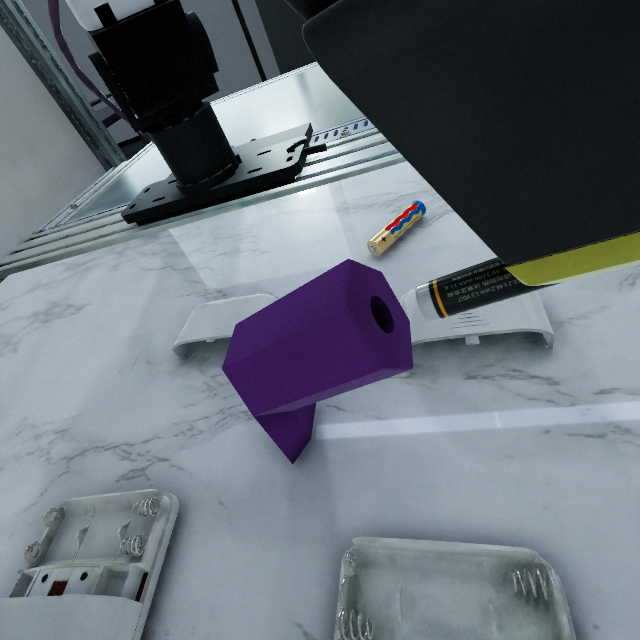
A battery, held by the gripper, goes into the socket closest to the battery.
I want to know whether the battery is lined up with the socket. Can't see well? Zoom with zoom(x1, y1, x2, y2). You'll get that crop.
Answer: zoom(320, 200, 550, 430)
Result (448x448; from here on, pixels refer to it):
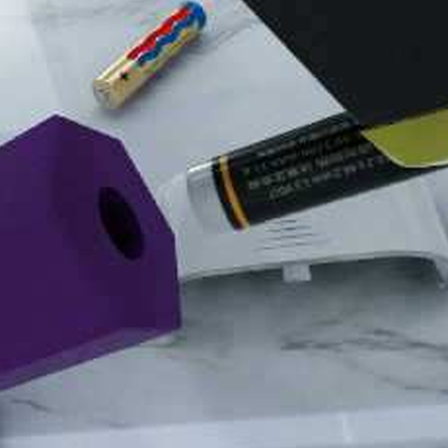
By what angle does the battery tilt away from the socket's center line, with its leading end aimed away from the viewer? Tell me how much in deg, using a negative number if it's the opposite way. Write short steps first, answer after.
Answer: If it were straight, the battery would be seen about 72° from end-on
It's seen about 77° from end-on
Its rear end leans 77 - 72 = 5° away from the viewer, so its leading end points toward the viewer
=> -5
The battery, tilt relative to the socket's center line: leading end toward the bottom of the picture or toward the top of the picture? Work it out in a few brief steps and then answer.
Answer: Leading end at (197,203)
20 mm back along its center line: (356,152)
If it were straight, that would be at (348,136)
The difference has a component of 17.4 px toward the bottom of the picture
At about 8.4 px/mm, that's 17.4 / 8.4 = 2.1 mm
Its rear end leans asin(2.1 / 20) = 6° that way, so its leading end points toward the top of the picture
=> up
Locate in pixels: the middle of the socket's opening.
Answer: (121,223)
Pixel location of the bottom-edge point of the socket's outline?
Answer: (138,260)
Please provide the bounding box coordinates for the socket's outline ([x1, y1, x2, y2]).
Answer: [98, 185, 144, 261]
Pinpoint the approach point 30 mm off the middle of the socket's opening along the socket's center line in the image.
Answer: (334,126)
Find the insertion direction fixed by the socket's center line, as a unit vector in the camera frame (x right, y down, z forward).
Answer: [-0.75, 0.38, 0.54]
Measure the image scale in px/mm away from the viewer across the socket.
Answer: 2.9
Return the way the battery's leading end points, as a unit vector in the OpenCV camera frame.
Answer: [-0.83, 0.29, 0.47]
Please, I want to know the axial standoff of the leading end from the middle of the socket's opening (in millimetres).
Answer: 10.8 mm
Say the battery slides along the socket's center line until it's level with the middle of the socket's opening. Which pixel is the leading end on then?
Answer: (128,234)
